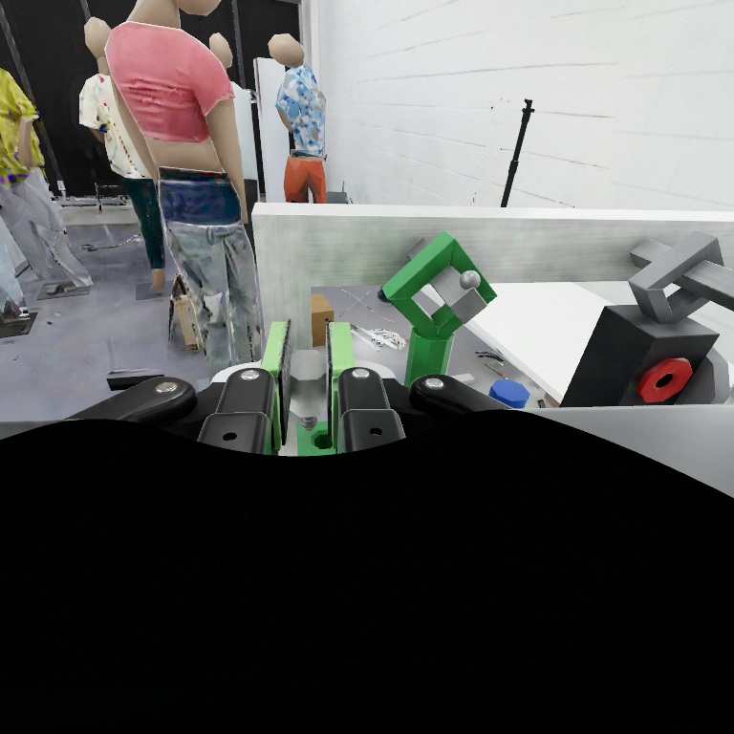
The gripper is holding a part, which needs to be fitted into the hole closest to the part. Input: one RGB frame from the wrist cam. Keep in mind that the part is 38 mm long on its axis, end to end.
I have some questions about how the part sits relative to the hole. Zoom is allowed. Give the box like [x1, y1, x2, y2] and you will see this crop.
[260, 340, 390, 470]
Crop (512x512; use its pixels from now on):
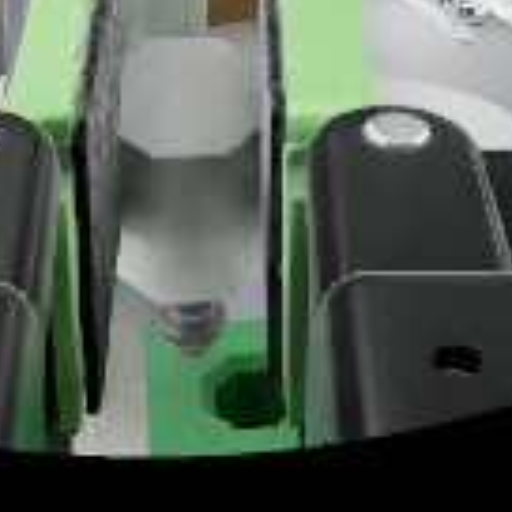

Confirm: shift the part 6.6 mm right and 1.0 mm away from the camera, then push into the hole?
Not yet. Tilt the part's rear end 10 degrees away from the camera, pivoting on its leading end. Then make that move, and guide it straight in.
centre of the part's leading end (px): (193, 344)
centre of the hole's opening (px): (254, 390)
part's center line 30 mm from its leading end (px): (188, 153)
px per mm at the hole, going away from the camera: 6.4
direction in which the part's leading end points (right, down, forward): [-0.09, 0.71, 0.69]
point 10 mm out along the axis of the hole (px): (253, 324)
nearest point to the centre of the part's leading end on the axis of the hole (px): (253, 335)
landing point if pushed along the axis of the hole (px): (196, 400)
